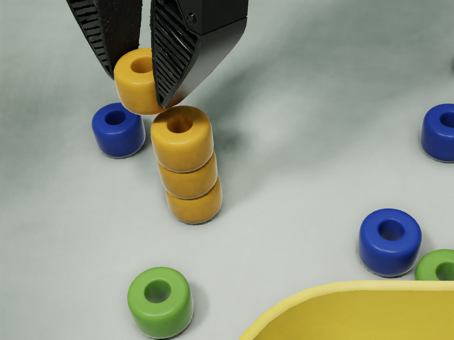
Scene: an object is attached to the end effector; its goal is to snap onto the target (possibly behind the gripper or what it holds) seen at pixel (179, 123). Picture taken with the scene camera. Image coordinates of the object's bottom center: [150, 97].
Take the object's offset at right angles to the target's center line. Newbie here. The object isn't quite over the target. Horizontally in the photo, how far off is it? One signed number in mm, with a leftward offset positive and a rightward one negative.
+10.6 mm

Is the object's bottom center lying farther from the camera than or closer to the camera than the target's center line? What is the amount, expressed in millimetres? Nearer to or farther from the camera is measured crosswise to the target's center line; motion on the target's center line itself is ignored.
14.6 mm farther

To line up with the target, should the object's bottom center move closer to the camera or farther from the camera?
Closer

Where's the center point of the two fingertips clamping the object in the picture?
[146, 93]

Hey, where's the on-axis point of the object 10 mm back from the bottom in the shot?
[147, 80]

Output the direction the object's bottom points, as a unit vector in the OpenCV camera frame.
[0.07, 0.68, 0.73]

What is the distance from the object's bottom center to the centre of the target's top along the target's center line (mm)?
5.7

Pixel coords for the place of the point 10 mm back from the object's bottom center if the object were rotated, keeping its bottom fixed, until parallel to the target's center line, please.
[147, 80]

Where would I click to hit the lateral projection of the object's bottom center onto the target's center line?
[178, 114]

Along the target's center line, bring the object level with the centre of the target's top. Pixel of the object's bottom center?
[152, 106]

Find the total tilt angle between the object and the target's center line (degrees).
1
